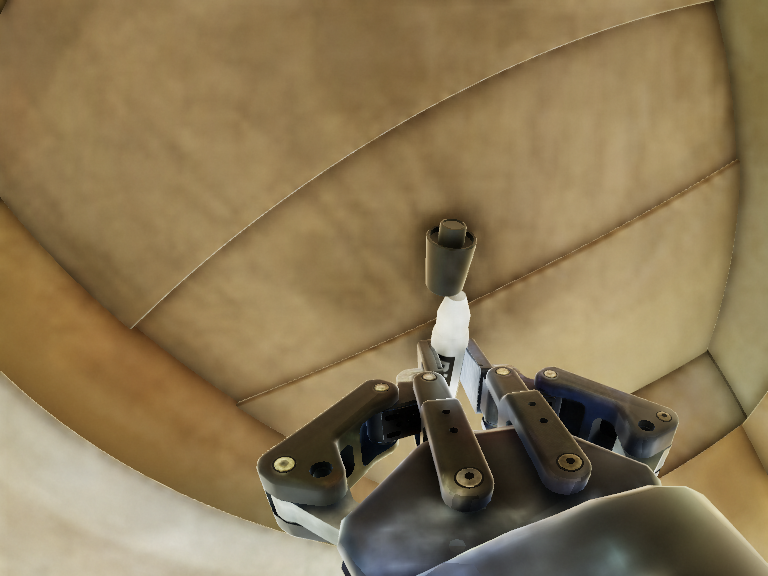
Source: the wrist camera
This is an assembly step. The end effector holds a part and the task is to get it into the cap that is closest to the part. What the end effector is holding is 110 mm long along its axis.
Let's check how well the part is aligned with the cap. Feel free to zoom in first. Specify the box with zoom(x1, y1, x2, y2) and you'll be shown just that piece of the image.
zoom(410, 250, 530, 370)
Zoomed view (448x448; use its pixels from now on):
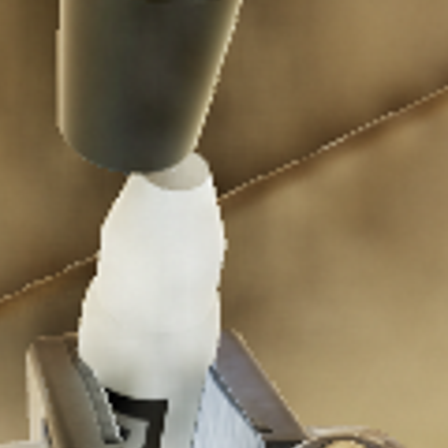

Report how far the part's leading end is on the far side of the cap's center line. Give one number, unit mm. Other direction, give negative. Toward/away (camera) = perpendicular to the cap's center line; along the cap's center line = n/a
0

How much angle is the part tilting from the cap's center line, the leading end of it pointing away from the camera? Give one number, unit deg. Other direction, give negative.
+1
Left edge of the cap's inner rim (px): (62, 116)
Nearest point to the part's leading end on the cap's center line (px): (123, 158)

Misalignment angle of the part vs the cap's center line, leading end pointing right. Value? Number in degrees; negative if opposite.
-3

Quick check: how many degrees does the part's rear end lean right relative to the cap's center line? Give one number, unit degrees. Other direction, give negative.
+3
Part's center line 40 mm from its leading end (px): (136, 408)
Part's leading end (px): (173, 168)
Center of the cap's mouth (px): (128, 128)
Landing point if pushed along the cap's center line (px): (179, 139)
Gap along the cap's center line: 4 mm
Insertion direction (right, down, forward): [0.02, -0.78, -0.63]
